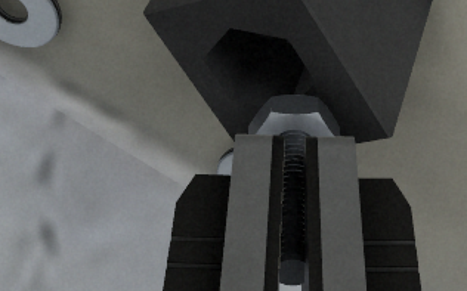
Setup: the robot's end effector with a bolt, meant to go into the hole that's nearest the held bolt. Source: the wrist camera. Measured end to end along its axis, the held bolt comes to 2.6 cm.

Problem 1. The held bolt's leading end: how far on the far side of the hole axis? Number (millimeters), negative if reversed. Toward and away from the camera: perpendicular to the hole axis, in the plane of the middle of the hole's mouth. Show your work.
Leading end at (294, 123), hole at (258, 70)
Gap along the axis ≈ 3.2 mm
Pushed straight in, it lands at (300, 108)
Its miss has a component of 18.1 px to the far side
Scale that way ≈ 4.52 px/mm
Offset = 18.1 / 4.52 = 4.0 mm
=> 4.0

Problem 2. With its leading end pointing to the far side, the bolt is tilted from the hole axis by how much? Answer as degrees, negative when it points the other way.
8

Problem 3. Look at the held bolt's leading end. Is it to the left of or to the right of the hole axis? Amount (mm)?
Right, 7.9 mm

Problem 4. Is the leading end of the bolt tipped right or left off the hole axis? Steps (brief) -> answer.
Leading end at (294, 123)
20 mm back along its center line: (292, 232)
If it were straight, that would be at (251, 233)
The difference has a component of 37.4 px right
At about 7.55 px/mm, that's 37.4 / 7.55 = 5.0 mm
Its back end leans asin(5.0 / 20) = 14° that way, so its leading end points left
=> Left
